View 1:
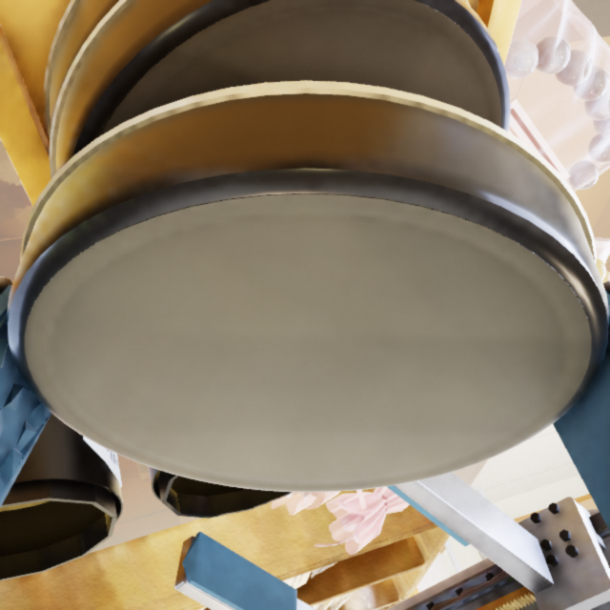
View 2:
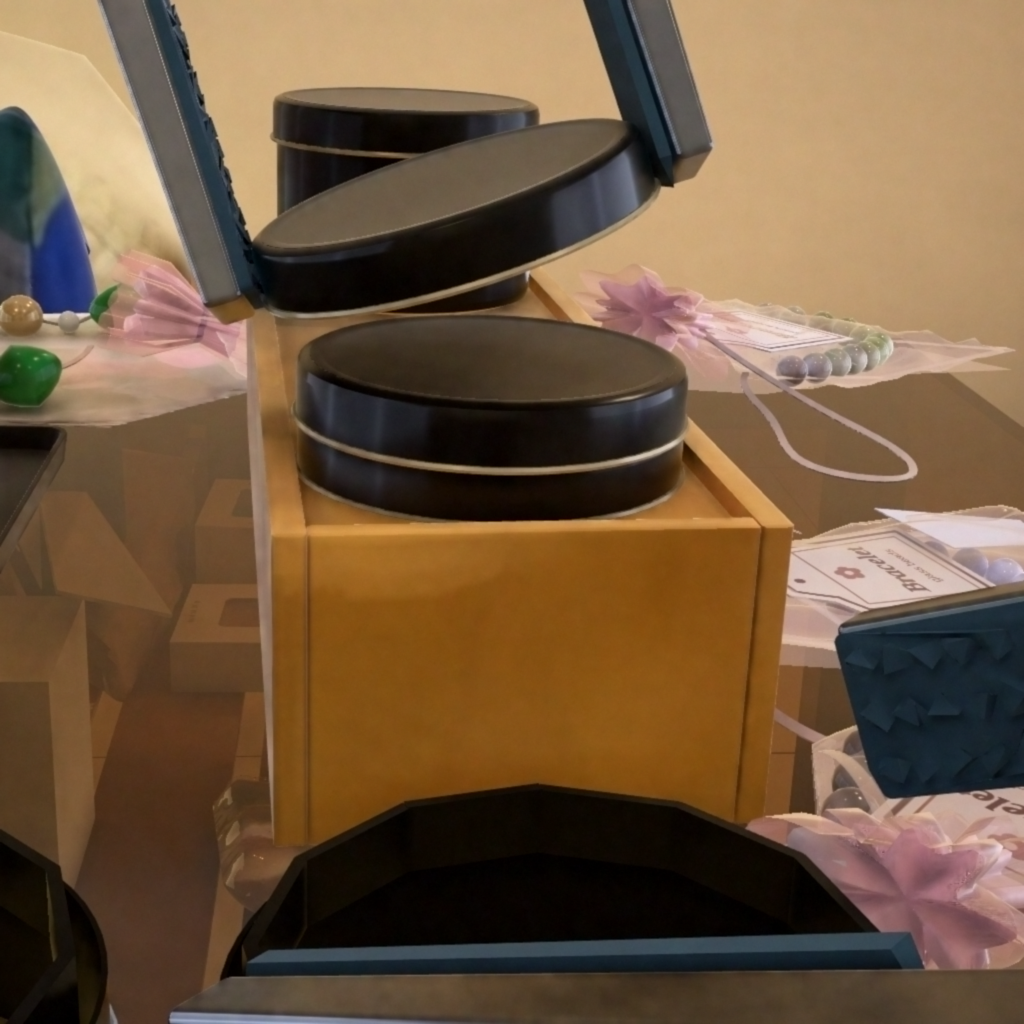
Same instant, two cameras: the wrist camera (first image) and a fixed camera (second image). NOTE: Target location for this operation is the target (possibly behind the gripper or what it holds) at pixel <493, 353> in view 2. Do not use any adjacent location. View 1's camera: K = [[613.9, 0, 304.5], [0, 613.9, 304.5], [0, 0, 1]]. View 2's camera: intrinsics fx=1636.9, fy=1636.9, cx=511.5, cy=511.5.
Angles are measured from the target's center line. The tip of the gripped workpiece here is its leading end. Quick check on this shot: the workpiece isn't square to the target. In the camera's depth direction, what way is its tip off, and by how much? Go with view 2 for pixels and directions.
Away from the camera, 3.3°
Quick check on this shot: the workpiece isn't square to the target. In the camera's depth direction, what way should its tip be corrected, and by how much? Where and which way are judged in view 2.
Toward the camera, 3.3°
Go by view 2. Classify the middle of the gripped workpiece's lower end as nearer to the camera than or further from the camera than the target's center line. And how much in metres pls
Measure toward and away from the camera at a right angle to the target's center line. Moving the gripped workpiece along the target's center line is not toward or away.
Nearer, 0.0014 m
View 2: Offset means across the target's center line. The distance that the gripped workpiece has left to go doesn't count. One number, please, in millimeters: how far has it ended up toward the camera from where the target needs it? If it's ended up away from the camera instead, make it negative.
+1.4 mm
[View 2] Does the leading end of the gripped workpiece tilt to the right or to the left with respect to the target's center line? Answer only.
Right
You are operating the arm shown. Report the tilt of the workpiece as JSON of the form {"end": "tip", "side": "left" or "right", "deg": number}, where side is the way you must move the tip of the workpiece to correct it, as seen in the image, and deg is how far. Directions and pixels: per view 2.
{"end": "tip", "side": "left", "deg": 18.3}
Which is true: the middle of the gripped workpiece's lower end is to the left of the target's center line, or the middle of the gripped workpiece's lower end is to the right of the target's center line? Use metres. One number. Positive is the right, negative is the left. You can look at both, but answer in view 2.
-0.0059
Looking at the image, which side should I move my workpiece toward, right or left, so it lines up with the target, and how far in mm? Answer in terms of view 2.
Right, 5.9 mm
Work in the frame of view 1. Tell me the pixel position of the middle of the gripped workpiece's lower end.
[307, 320]
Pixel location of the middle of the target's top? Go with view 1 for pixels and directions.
[306, 207]
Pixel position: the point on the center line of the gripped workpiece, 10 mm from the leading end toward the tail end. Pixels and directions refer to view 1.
[307, 390]
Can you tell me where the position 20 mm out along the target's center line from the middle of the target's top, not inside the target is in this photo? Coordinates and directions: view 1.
[356, 312]
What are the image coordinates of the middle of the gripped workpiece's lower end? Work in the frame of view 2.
[460, 241]
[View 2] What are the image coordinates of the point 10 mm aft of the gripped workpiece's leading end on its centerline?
[442, 182]
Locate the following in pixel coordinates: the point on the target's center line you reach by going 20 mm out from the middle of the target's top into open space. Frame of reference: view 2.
[497, 234]
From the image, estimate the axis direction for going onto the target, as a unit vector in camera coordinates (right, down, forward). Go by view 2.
[-0.04, 0.94, 0.33]
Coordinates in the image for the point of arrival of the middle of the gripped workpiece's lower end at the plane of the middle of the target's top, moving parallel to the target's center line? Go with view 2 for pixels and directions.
[457, 354]
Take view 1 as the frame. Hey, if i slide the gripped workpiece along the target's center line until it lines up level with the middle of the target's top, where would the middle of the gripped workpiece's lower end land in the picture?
[265, 219]
